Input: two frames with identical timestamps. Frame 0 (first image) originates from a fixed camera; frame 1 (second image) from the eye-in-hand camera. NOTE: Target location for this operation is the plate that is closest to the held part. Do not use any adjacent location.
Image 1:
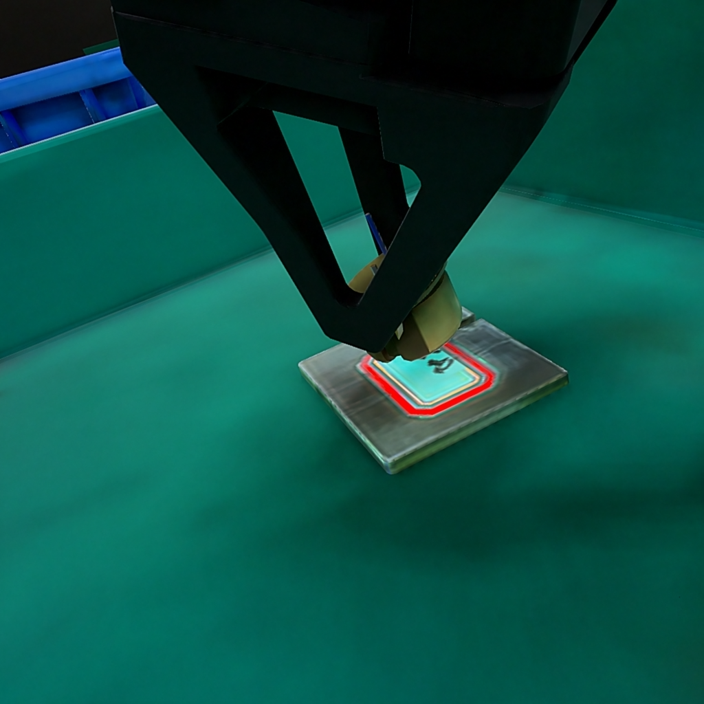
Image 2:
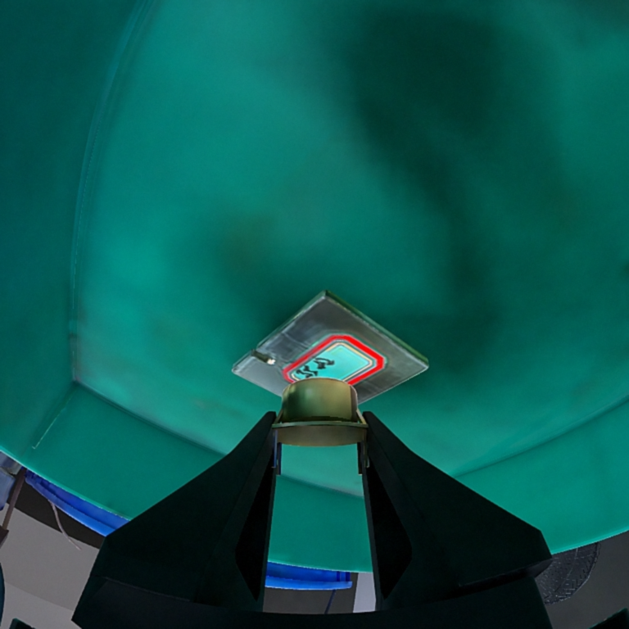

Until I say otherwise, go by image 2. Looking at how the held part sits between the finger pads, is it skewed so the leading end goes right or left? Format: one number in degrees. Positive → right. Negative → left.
0
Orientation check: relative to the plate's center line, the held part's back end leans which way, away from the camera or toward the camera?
Away
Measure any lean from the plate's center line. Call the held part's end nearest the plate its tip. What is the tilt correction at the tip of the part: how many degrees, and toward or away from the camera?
8° away from the camera
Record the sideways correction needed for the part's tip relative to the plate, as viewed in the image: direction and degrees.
Right, 7°
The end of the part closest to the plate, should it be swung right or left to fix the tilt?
It should be swung right.
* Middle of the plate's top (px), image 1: (421, 364)
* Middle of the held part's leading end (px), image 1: (416, 335)
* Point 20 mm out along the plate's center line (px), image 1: (405, 296)
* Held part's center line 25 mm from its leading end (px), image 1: (377, 253)
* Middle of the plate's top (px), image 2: (324, 371)
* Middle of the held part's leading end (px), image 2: (319, 390)
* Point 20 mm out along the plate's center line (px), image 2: (318, 419)
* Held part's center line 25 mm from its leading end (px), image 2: (319, 458)
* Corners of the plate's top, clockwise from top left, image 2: (229, 372), (318, 290), (431, 367), (328, 420)
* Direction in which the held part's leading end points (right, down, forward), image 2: [0.00, -0.80, 0.60]
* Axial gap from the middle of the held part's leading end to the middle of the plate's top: 8.1 mm
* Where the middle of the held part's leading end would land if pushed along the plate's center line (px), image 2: (321, 371)
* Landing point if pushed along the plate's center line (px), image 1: (422, 362)
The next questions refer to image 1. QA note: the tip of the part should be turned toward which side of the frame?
Left
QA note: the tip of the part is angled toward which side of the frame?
Right
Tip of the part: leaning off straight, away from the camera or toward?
Away
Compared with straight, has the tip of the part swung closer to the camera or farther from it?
farther
